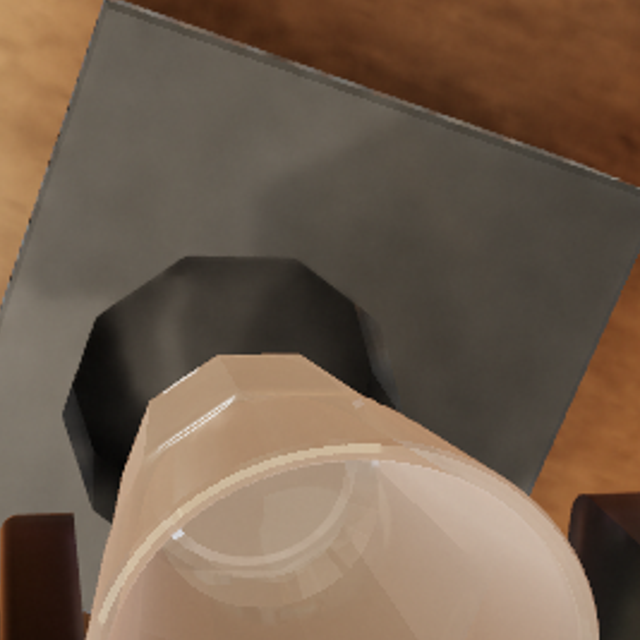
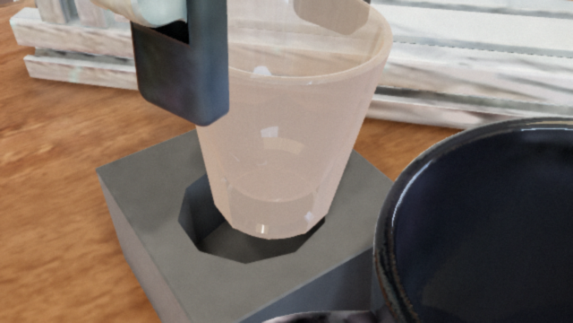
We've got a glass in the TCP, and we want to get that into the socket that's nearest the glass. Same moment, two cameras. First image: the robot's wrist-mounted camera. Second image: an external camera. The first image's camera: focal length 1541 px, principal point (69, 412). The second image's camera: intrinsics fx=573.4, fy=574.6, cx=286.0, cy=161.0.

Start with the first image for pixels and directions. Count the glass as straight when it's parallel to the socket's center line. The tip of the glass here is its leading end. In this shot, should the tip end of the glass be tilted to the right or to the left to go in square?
It should be tilted to the right.

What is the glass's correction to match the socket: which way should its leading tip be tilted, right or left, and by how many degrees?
Right, 3 degrees

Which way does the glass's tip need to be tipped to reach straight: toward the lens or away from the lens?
Away from the lens, by 5°.

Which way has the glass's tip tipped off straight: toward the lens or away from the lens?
Toward the lens, by 5°.

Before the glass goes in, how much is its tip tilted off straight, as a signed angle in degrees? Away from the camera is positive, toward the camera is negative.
-5°

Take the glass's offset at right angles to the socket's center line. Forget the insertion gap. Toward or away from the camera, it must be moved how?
Toward the camera
